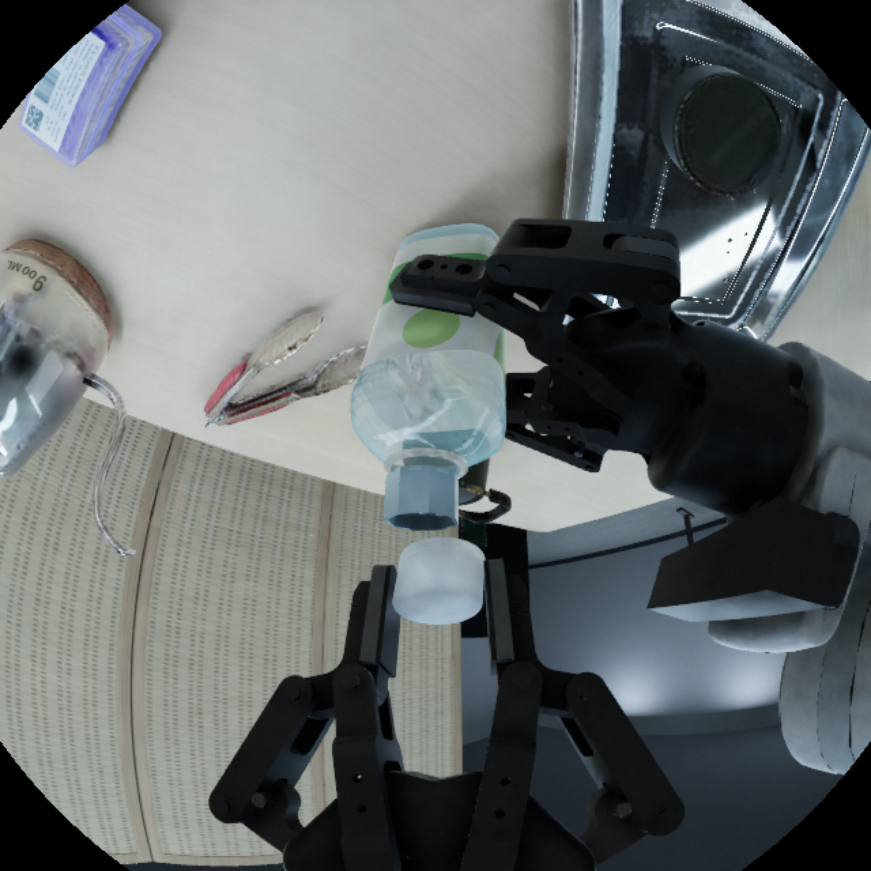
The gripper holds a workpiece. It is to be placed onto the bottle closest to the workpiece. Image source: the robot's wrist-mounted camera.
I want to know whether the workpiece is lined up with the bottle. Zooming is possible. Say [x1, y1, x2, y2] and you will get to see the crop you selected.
[350, 460, 570, 680]
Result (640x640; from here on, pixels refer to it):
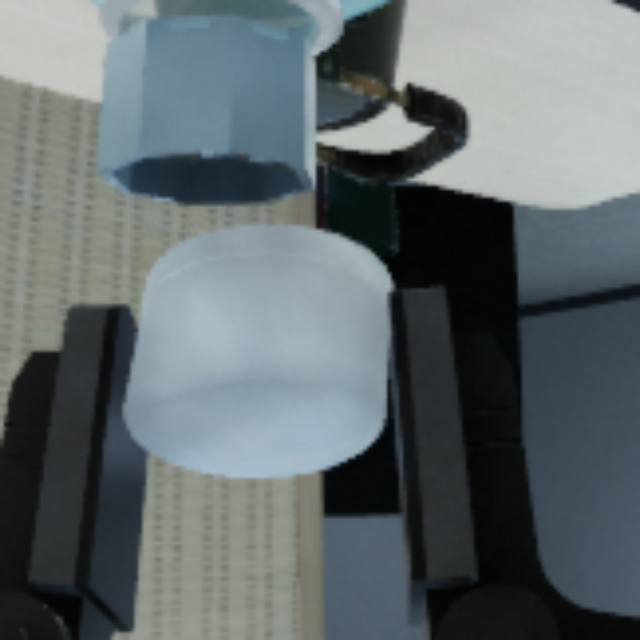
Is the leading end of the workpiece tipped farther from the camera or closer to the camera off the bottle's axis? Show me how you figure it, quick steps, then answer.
If it were straight, the workpiece would be seen about 82° from end-on
It's seen about 58° from end-on
Its rear end leans 82 - 58 = 24° closer to the camera, so its leading end points farther from the camera
Answer: Farther
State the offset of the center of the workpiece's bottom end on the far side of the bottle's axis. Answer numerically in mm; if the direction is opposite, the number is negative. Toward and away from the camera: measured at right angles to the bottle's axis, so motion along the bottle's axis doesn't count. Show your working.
Leading end at x=268, y=294, bottle at x=208, y=181
Gap along the axis ≈ 12.4 mm
Pushed straight on, it lands at x=270, y=202
Its miss has a component of 19.8 px farther from the camera
Scale that way ≈ 1.85 px/mm
Offset = 19.8 / 1.85 = 10.7 mm
Answer: 10.7
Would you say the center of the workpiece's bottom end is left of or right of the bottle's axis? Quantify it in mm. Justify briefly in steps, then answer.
Leading end at x=268, y=294, bottle at x=208, y=181
Gap along the axis ≈ 12.4 mm
Pushed straight on, it lands at x=270, y=202
Its miss has a component of 61.8 px right
Scale that way ≈ 7.8 px/mm
Offset = 61.8 / 7.8 = 7.9 mm
Answer: 7.9 mm right
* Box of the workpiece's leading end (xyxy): [145, 222, 392, 353]
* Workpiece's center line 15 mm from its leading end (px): x=268, y=395
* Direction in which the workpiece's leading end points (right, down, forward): [0.02, -0.62, 0.79]
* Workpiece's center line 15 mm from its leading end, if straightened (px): x=267, y=407
